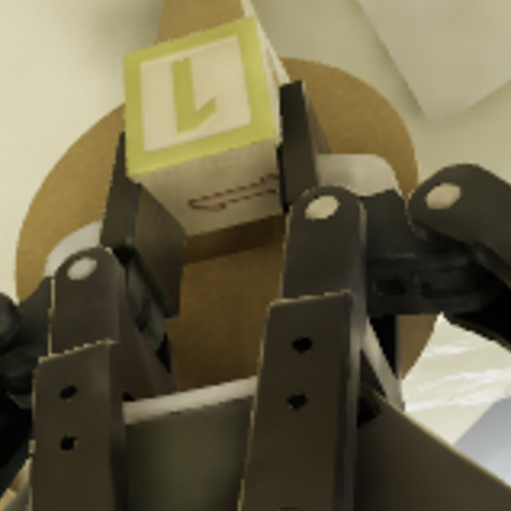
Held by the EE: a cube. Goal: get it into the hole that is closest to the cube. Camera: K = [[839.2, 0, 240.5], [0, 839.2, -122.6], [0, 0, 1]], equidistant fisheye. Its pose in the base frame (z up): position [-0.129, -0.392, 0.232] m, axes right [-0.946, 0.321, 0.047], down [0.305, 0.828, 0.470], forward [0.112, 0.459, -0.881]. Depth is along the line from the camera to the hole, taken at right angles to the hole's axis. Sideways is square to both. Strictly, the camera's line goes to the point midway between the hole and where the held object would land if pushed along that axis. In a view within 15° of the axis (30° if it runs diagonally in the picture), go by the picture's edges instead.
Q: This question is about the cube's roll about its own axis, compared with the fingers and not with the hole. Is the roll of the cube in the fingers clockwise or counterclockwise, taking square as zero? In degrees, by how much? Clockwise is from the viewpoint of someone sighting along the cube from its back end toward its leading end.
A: clockwise, 1°

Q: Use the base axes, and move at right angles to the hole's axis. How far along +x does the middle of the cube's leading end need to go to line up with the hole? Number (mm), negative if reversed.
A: 13

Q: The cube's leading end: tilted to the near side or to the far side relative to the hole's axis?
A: far side

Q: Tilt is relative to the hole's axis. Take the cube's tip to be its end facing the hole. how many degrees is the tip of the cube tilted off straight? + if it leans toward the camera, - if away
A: -11°

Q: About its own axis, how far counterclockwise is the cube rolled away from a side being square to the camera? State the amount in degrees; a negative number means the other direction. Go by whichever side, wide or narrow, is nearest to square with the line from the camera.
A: -21

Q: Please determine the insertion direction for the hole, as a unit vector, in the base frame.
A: [-0.01, 1.00, 0.00]

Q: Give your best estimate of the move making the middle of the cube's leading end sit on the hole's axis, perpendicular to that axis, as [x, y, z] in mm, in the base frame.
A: [13.0, 0.1, 1.3]
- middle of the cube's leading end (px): (244, 163)
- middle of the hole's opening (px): (202, 204)
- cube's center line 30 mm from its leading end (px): (195, 90)
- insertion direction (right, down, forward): [0.33, 0.83, 0.46]
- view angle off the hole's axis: 44°
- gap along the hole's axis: 9 mm
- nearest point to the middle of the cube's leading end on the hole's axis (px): (188, 181)
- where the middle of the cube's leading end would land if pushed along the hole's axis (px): (256, 186)
